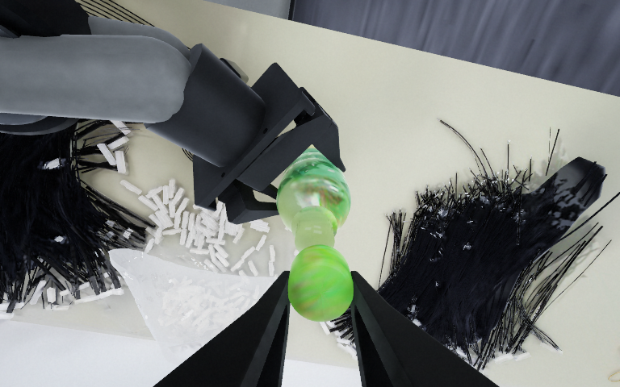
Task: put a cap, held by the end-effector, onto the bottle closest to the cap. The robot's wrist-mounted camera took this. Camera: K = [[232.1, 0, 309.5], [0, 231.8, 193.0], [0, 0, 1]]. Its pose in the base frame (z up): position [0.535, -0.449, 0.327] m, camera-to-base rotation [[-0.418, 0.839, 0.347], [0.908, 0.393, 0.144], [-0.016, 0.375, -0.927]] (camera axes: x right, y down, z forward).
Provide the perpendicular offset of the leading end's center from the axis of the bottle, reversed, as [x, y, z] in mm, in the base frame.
[-1.5, -3.5, 0.0]
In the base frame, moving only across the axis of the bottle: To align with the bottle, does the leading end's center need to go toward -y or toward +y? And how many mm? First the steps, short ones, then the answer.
Move to the right ≈ -2.4 mm, along [-0.44, 0.90, 0.00]
Move further from the camera ≈ -2.9 mm, along [0.90, 0.44, 0.00]
y: -2.4 × 0.9 + -2.9 × 0.44 = -3.4 mm
So: 3.4 mm -y
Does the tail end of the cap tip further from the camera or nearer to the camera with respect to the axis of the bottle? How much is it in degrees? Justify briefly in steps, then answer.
Leading end at [319, 271]
10 mm back along its center line: [320, 281]
If it were straight, that would be at [320, 286]
The difference has a component of 4.3 px nearer to the camera
At about 1.64 px/mm, that's 4.3 / 1.64 = 2.6 mm
Its tail end leans asin(2.6 / 10) = 15° that way, so its leading end points further from the camera
So: 15 deg nearer
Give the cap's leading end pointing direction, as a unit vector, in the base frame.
[0.24, 0.12, -0.96]
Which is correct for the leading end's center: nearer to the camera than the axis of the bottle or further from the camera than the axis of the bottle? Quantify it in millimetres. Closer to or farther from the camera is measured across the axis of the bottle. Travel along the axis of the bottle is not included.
2.9 mm further
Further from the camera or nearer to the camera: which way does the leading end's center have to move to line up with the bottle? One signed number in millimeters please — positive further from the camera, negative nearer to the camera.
-2.9
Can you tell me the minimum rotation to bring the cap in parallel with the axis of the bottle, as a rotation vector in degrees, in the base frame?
[-7, 14, 0]
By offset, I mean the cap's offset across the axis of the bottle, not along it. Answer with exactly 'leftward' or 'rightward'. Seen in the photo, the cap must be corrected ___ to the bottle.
leftward
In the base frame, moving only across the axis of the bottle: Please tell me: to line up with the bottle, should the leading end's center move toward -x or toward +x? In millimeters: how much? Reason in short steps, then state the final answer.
Move to the right ≈ -2.4 mm, along [-0.44, 0.90, 0.00]
Move further from the camera ≈ -2.9 mm, along [0.90, 0.44, 0.00]
x: -2.4 × -0.44 + -2.9 × 0.9 = -1.6 mm
So: 1.6 mm -x
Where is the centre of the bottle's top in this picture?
[314, 242]
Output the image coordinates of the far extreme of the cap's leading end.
[320, 299]
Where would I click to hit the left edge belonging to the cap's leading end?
[290, 272]
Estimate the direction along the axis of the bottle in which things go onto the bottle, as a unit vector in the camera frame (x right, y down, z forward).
[0.02, -0.38, 0.93]
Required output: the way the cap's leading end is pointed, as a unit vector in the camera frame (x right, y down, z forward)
[0.02, -0.12, 0.99]
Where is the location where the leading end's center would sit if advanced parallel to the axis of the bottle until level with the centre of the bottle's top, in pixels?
[318, 246]
